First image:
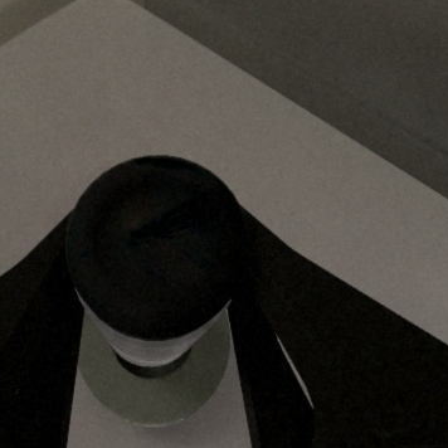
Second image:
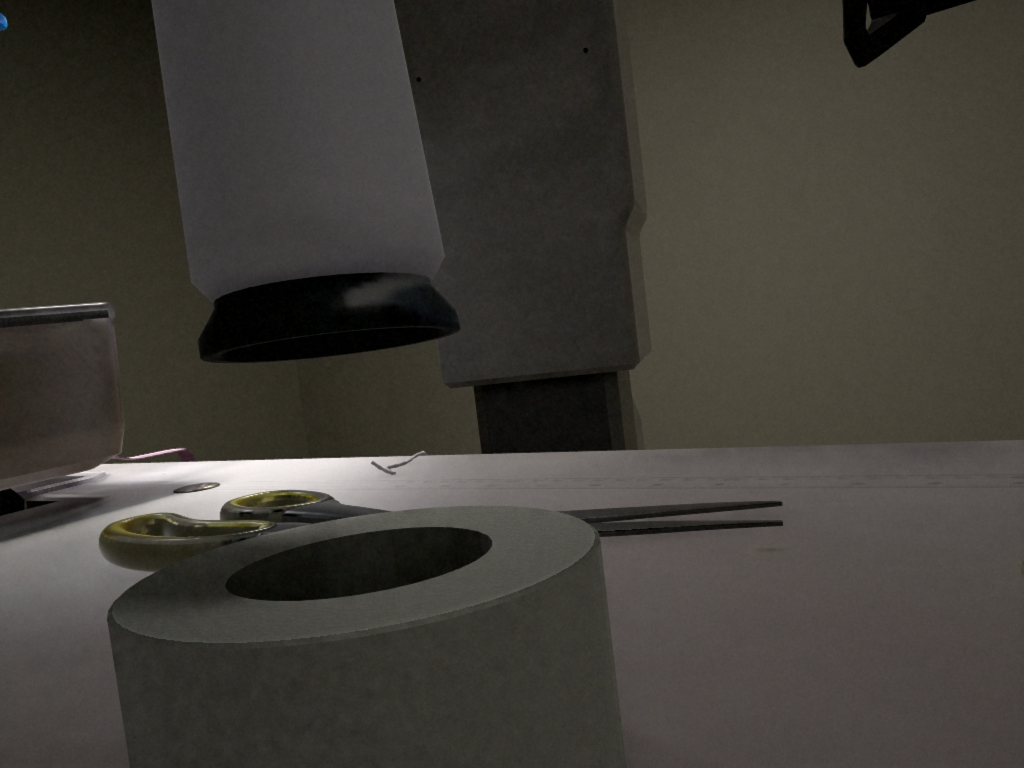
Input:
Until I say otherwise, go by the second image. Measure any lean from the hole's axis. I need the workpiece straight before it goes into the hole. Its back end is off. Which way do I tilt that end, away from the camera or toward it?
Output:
Toward the camera.
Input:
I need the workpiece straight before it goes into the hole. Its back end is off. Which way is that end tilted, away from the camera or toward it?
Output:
Away from the camera.
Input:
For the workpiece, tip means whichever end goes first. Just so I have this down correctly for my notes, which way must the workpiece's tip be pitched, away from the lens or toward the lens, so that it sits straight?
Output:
Away
